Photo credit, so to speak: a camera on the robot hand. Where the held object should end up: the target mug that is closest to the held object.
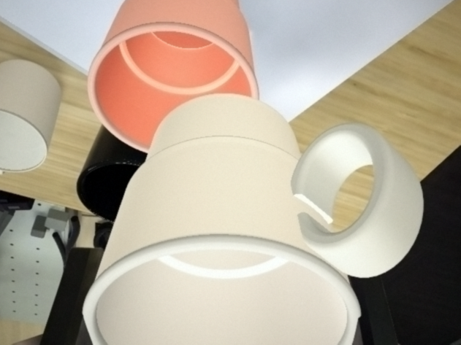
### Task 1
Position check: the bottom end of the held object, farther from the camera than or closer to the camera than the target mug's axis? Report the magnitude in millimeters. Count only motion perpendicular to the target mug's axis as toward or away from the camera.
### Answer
3.5 mm closer
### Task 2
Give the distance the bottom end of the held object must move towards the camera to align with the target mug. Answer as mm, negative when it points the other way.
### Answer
-3.5
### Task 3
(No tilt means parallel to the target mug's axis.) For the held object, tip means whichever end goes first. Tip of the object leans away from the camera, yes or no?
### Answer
Yes
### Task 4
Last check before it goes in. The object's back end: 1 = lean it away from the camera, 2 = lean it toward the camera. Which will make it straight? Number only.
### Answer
1
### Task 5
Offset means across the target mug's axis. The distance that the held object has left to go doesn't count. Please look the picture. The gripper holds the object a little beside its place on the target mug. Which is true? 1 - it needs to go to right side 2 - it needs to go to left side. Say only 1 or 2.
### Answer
2
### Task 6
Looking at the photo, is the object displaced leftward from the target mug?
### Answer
No
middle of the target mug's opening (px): [173, 100]
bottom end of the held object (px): [224, 152]
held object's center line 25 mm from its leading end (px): [223, 206]
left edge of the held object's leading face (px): [152, 145]
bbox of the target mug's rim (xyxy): [93, 32, 251, 154]
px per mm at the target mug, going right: 2.8
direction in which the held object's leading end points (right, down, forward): [0.01, -0.65, 0.76]
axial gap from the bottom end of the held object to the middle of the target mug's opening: 27.5 mm
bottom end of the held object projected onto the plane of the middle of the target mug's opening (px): [226, 98]
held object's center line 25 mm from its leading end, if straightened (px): [222, 213]
